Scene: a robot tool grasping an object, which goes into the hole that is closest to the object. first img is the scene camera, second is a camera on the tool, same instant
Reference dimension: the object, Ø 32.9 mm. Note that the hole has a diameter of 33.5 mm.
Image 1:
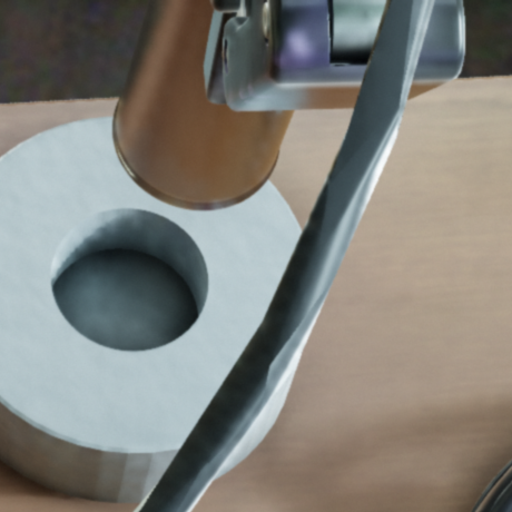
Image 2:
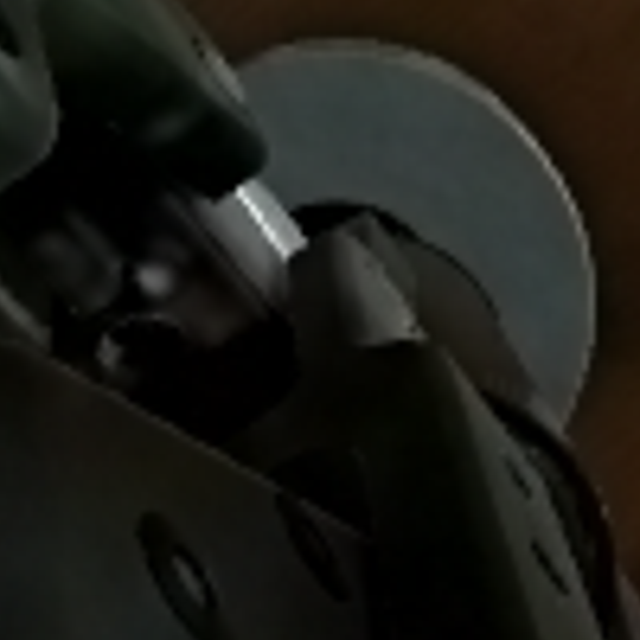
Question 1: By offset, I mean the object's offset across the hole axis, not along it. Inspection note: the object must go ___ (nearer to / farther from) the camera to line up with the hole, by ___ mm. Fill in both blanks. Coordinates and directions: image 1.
Nearer to, 3.8 mm

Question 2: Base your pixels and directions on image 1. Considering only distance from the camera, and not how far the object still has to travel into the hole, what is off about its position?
It is too far from the camera

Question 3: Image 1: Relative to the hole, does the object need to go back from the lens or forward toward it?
Forward toward the lens, 3.8 mm.

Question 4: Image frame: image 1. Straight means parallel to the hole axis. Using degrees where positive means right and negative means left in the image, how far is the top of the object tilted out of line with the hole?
3°

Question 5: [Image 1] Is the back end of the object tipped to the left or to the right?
right

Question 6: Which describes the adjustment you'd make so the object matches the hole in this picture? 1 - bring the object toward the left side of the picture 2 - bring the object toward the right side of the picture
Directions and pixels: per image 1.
1

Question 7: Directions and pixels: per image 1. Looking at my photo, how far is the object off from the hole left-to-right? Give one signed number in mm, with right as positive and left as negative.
+7.0 mm
